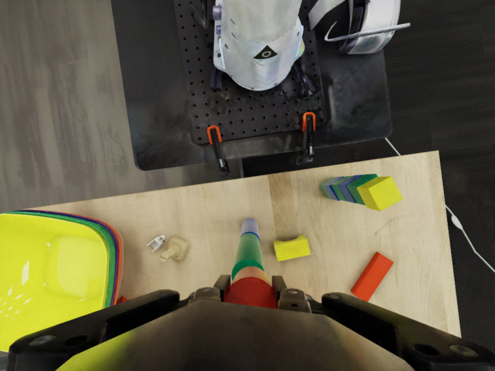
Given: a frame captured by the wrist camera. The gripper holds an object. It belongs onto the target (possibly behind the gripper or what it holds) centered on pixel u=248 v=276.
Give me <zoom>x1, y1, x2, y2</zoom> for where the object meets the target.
<zoom>180, 211, 340, 371</zoom>
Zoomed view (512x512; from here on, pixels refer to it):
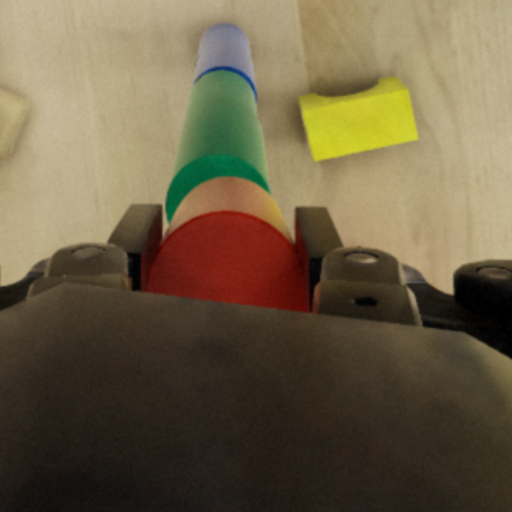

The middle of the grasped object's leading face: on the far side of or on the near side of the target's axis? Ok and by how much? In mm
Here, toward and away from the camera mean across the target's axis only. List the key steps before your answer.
Leading end at (228, 237), target at (218, 207)
Gap along the axis ≈ 16.6 mm
Pushed straight on, it lands at (228, 210)
Its miss has a component of 1.8 px to the far side
Scale that way ≈ 3.61 px/mm
Offset = 1.8 / 3.61 = 0.5 mm
Answer: Far side, 0.5 mm

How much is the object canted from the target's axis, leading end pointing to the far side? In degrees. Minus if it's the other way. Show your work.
Leading end at (228, 237)
50 mm back along its center line: (227, 287)
If it were straight, that would be at (228, 361)
The difference has a component of 68.5 px to the near side
At about 5.32 px/mm, that's 68.5 / 5.32 = 12.9 mm
Its rear end leans asin(12.9 / 50) = 15° that way, so its leading end points to the far side
Answer: +15

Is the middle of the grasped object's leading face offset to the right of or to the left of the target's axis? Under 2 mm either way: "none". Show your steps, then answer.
Leading end at (228, 237), target at (218, 207)
Gap along the axis ≈ 16.6 mm
Pushed straight on, it lands at (228, 210)
Its miss has a component of 10.1 px right
Scale that way ≈ 3.65 px/mm
Offset = 10.1 / 3.65 = 2.8 mm
Answer: Right
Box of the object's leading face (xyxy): [170, 176, 287, 301]
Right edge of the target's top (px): (272, 209)
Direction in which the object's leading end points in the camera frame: [0.02, 0.23, 0.97]
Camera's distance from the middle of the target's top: 21.9 cm
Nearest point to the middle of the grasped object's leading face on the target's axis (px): (217, 235)
